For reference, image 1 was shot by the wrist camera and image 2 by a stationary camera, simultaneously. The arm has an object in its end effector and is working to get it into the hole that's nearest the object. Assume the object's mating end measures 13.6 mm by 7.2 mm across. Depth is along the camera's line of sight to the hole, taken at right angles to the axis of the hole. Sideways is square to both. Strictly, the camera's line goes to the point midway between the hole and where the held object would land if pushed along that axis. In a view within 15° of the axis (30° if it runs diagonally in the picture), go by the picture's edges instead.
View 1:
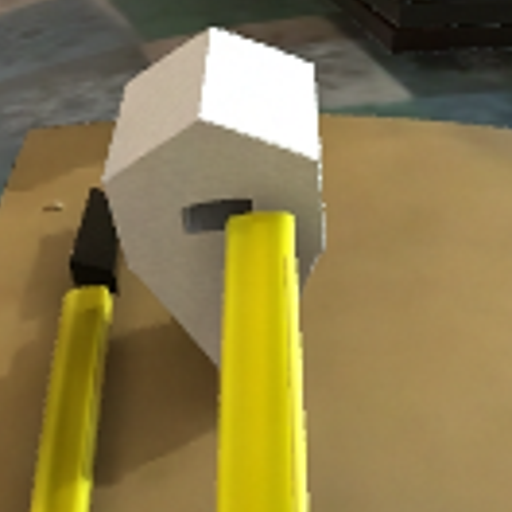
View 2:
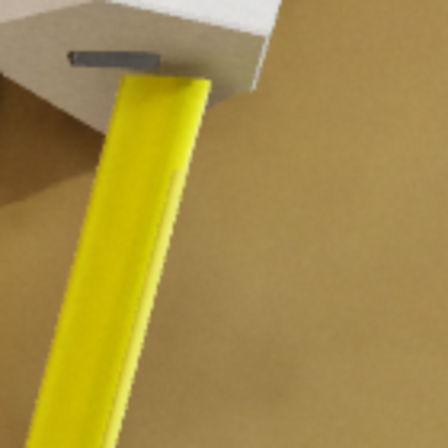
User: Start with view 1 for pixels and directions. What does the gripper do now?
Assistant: Swing the object's rear end 3° towards the camera, pivoting on its leading end. Shift the object 0.85 cm left. Then guide it straight in.
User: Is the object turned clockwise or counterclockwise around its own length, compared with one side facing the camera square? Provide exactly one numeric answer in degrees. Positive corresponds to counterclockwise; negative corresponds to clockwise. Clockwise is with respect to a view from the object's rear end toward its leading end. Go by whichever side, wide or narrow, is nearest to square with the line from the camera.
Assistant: 6
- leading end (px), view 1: x=260, y=224
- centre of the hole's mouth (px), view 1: x=217, y=215
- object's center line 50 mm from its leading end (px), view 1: x=259, y=413
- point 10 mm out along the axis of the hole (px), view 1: x=215, y=244
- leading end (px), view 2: x=164, y=81
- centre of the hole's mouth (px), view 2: x=113, y=59
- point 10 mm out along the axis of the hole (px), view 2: x=97, y=120
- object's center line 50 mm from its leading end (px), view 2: x=85, y=375
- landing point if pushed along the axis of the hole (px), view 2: x=169, y=65
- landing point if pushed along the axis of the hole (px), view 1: x=260, y=217
